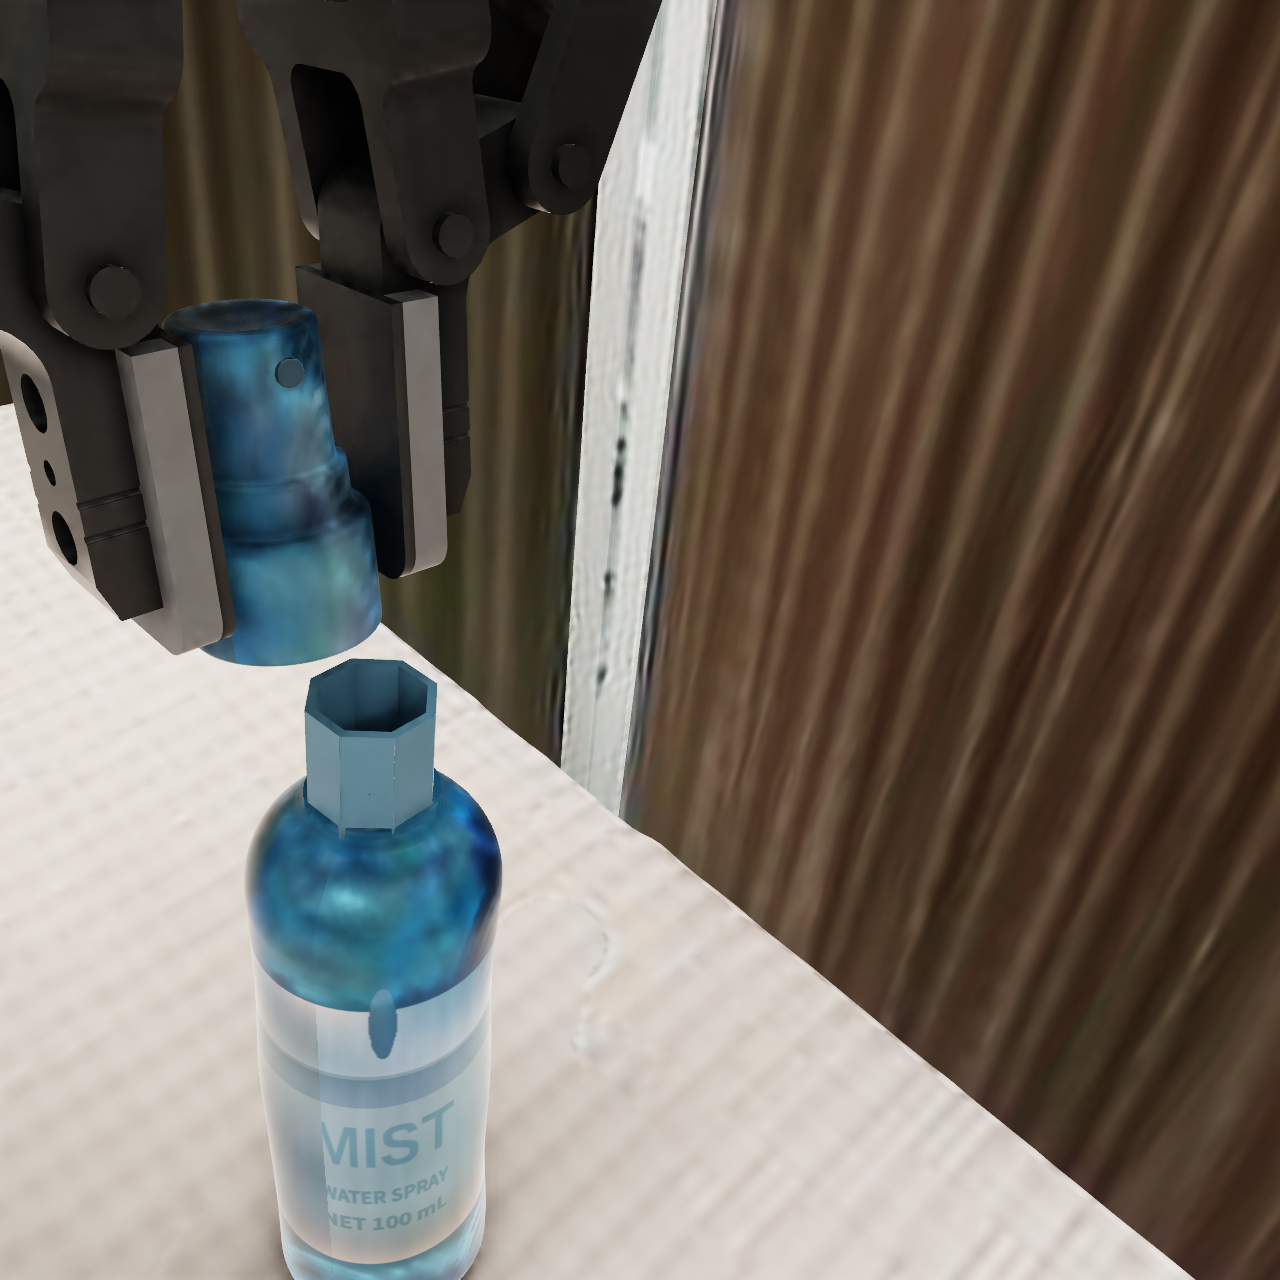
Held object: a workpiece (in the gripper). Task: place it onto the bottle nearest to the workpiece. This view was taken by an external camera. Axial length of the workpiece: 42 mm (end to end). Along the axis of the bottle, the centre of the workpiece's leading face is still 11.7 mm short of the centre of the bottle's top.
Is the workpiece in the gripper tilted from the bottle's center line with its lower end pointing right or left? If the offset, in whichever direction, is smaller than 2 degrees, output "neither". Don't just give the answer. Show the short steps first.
Lower end at [287, 625]
30 mm back along its center line: [261, 409]
If it were straight, that would be at [275, 420]
The difference has a component of 14.6 px left
At about 8.58 px/mm, that's 14.6 / 8.58 = 1.7 mm
Its rear end leans asin(1.7 / 30) = 3° that way, so its lower end points right
Answer: Right

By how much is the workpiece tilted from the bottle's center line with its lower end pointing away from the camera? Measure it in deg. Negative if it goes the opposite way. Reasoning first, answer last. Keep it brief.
Lower end at [287, 625]
30 mm back along its center line: [261, 409]
If it were straight, that would be at [275, 420]
The difference has a component of 12.6 px farther from the camera
At about 3.66 px/mm, that's 12.6 / 3.66 = 3.4 mm
Its rear end leans asin(3.4 / 30) = 7° that way, so its lower end points closer to the camera
Answer: -7

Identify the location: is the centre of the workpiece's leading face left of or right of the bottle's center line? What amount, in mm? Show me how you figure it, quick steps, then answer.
Lower end at [287, 625], bottle at [371, 695]
Gap along the axis ≈ 11.7 mm
Pushed straight on, it lands at [291, 694]
Its miss has a component of 79.9 px left
Scale that way ≈ 7.39 px/mm
Offset = 79.9 / 7.39 = 10.8 mm
Answer: Left, 10.8 mm
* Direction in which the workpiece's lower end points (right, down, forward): [-0.03, 0.87, 0.49]
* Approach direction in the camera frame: [-0.11, 0.81, 0.57]
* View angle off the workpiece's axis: 62 degrees
